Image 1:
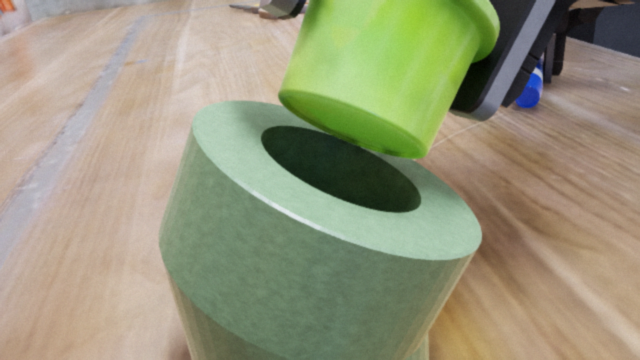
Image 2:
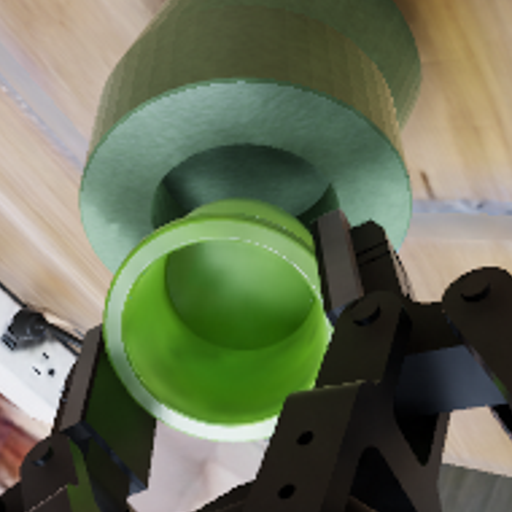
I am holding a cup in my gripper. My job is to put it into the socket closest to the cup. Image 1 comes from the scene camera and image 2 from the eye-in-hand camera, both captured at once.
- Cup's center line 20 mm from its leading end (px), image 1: [379, 56]
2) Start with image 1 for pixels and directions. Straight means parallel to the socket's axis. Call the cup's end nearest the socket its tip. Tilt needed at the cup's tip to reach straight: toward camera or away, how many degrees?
Away, 27°
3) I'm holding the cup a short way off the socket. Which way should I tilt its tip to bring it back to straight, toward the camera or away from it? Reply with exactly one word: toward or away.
away
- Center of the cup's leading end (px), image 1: [350, 128]
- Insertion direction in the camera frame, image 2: [0.03, -0.79, 0.61]
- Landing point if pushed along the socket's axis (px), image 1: [332, 170]
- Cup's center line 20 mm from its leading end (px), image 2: [232, 308]
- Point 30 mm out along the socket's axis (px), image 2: [244, 311]
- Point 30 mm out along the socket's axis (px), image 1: [387, 62]
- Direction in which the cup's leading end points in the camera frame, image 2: [0.13, -0.44, 0.89]
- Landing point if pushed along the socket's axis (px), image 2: [242, 240]
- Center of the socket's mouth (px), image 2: [245, 218]
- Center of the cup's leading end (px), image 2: [241, 276]
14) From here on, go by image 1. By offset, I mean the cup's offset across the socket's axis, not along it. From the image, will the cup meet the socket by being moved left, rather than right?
No
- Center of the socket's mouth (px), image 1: [342, 165]
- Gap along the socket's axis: 12.4 mm
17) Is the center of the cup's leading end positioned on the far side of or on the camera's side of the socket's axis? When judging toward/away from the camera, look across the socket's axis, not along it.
Camera's side
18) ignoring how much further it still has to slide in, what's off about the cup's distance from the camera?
it's too close
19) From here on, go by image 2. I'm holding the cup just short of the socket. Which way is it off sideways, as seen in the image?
Left.
